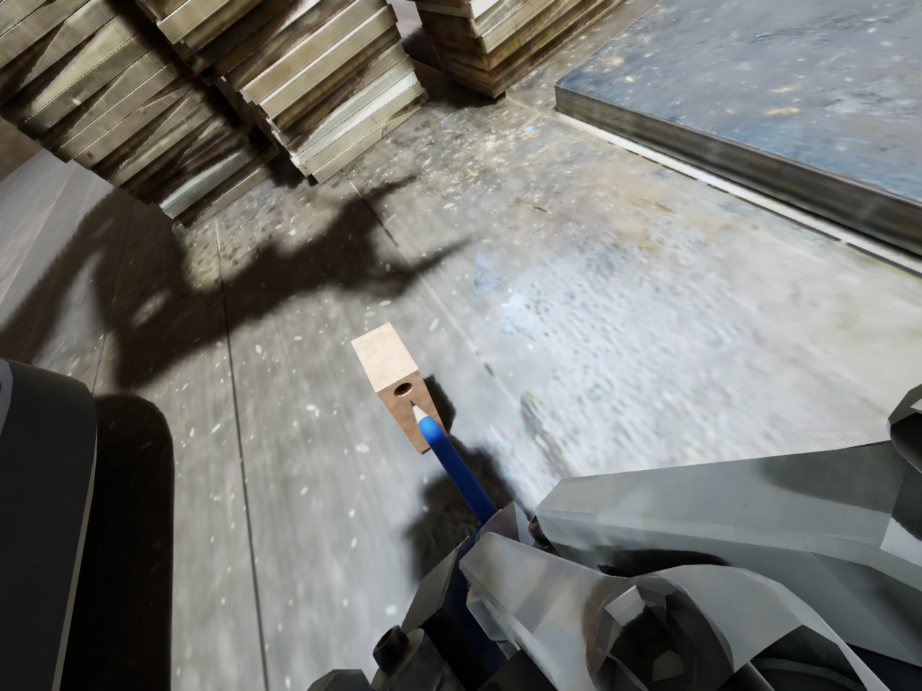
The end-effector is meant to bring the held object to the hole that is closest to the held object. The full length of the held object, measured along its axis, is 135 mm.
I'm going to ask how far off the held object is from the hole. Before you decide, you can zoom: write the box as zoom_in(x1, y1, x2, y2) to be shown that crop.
zoom_in(370, 380, 470, 480)
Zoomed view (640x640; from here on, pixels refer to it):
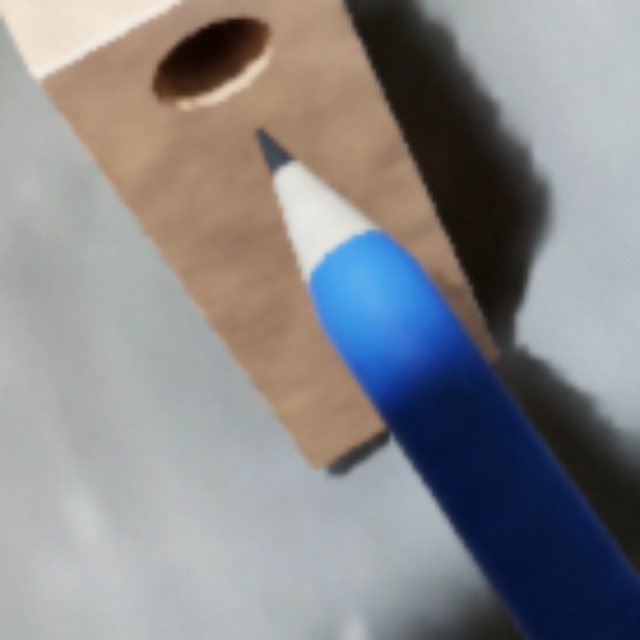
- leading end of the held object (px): (258, 131)
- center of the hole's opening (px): (214, 63)
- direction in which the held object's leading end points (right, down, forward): [-0.57, -0.63, 0.53]
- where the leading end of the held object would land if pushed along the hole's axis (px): (257, 129)
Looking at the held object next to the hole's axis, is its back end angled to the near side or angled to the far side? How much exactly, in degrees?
far side, 2°
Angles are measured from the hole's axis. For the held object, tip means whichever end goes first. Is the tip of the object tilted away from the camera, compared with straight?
No
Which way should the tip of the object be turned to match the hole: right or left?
Right
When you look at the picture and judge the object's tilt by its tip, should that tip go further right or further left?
The tip should go further right.
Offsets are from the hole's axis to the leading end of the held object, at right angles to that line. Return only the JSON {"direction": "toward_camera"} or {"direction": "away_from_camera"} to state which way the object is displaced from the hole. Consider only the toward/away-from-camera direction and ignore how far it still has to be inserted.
{"direction": "away_from_camera"}
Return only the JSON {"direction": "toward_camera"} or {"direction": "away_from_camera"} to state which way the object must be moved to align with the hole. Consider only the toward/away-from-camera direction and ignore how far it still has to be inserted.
{"direction": "toward_camera"}
